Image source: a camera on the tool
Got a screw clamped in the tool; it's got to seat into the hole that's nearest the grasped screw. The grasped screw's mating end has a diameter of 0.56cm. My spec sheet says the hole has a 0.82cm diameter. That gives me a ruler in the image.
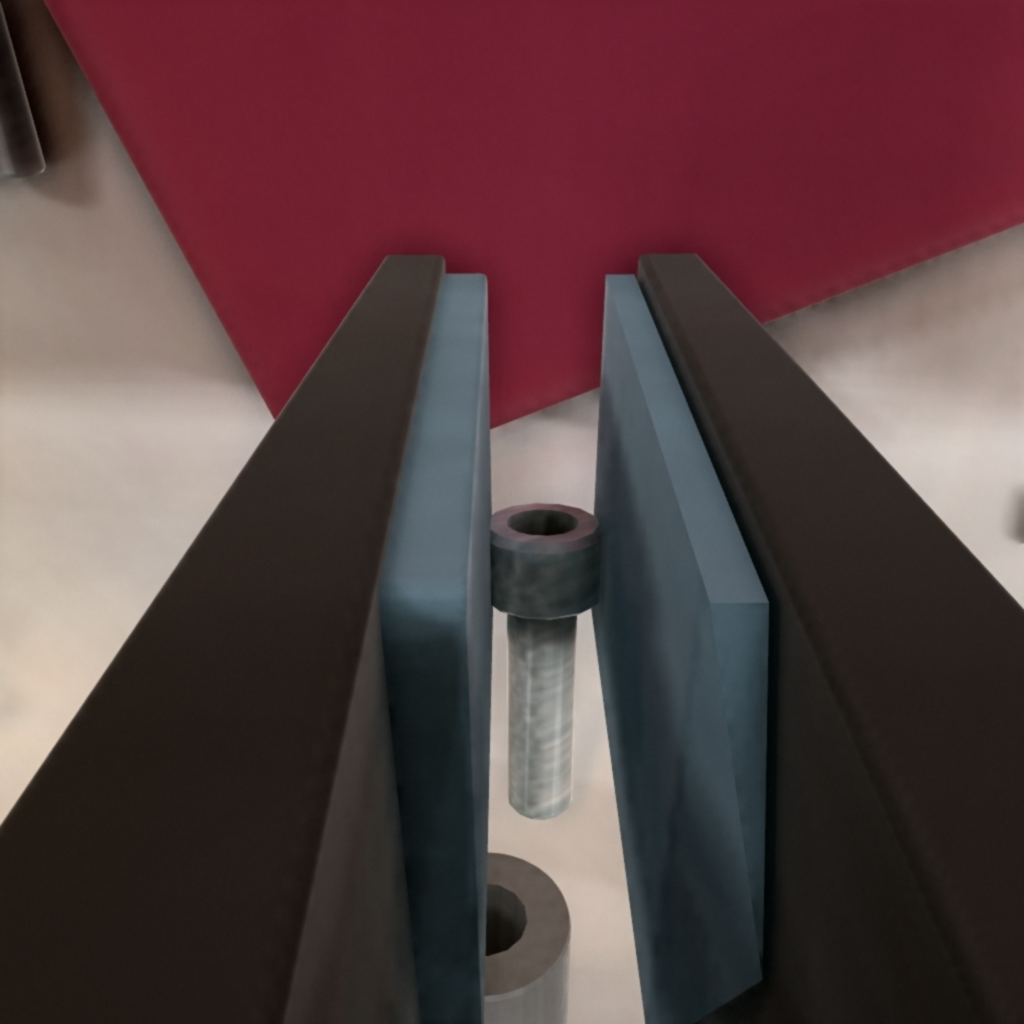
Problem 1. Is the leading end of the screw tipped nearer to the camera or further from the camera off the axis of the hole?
Nearer
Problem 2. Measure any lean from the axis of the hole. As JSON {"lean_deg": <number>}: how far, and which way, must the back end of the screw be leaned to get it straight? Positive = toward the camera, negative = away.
{"lean_deg": 5}
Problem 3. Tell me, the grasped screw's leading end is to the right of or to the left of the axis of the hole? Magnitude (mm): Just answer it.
5.0 mm right
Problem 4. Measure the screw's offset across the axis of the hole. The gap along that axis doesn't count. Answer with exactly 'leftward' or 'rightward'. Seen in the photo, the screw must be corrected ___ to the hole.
leftward
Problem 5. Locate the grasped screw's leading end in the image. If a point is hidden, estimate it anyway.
(539, 801)
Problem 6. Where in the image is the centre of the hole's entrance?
(483, 918)
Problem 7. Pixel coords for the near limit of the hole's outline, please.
(482, 956)
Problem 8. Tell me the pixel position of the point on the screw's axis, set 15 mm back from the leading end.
(541, 648)
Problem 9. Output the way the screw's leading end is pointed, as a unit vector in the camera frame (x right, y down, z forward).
[0.00, 0.94, 0.35]
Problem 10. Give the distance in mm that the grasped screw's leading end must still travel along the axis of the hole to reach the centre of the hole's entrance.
14.5 mm
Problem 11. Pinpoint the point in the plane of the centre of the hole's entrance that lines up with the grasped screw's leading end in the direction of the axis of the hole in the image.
(537, 919)
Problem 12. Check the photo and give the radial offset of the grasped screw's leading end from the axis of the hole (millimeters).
5.1
